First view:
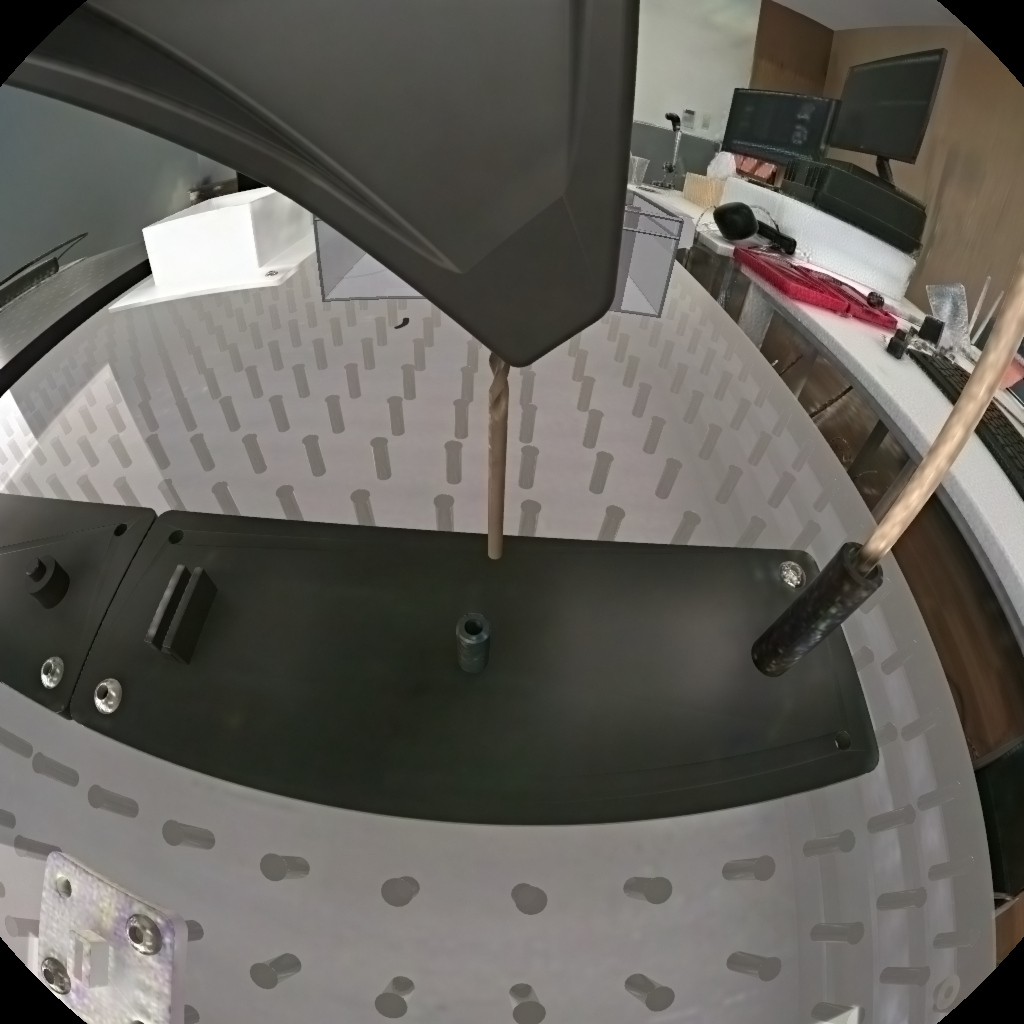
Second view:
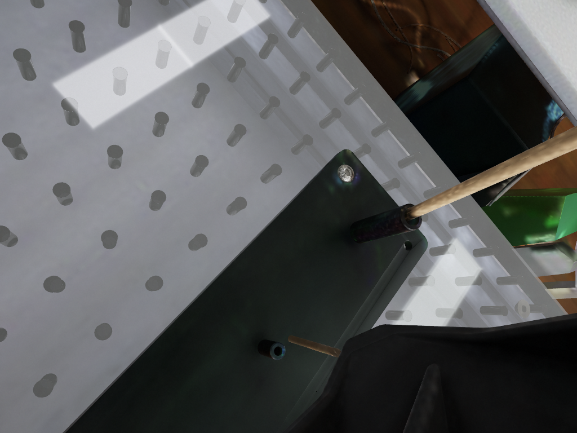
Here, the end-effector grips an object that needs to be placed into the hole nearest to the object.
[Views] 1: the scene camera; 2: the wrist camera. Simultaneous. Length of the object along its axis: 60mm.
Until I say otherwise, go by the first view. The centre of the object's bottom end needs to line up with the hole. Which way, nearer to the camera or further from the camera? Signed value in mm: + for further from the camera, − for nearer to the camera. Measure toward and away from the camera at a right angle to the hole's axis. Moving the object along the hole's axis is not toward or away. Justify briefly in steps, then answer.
The first view: leading end at (495, 554), hole at (473, 627)
The second view: leading end at (290, 338), hole at (278, 351)
Let g be the gap along the axis, d the offset away from the first view's camera, and s the offset to the right in the first view
s ≈ 3.1 mm
In the first view it looks 11.8 mm out along the axis: 0.47 g + 0.88 d - 0.03 s = 11.8
In the second view it looks 3.1 mm out along the axis: 0.39 g - 0.82 d + 0.41 s = 3.1
Solving: g = 15.6 mm, d = 5.2 mm
So: -5.2
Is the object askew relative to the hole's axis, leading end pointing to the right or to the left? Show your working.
Leading end at (495, 554)
30 mm back along its center line: (498, 402)
If it were straight, that would be at (507, 397)
The difference has a component of 9.3 px to the left
At about 8.68 px/mm, that's 9.3 / 8.68 = 1.1 mm
Its tail end leans asin(1.1 / 30) = 2° that way, so its leading end points to the right
So: right
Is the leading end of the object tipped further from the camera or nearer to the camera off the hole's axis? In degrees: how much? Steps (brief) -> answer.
Leading end at (495, 554)
30 mm back along its center line: (498, 402)
If it were straight, that would be at (507, 397)
The difference has a component of 5.1 px nearer to the camera
At about 4.74 px/mm, that's 5.1 / 4.74 = 1.1 mm
Its tail end leans asin(1.1 / 30) = 2° that way, so its leading end points further from the camera
So: 2° further
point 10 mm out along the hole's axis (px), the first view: (473, 598)
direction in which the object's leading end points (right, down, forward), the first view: [-0.04, 0.65, 0.76]
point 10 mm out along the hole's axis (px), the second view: (288, 353)
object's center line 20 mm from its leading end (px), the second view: (317, 346)
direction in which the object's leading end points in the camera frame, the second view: [-0.40, 0.15, 0.90]
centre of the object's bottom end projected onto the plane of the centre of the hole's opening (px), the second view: (274, 335)
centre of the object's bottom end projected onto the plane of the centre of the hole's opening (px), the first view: (491, 604)
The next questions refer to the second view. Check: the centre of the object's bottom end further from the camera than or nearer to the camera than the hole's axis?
nearer
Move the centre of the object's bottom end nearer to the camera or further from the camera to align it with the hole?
further
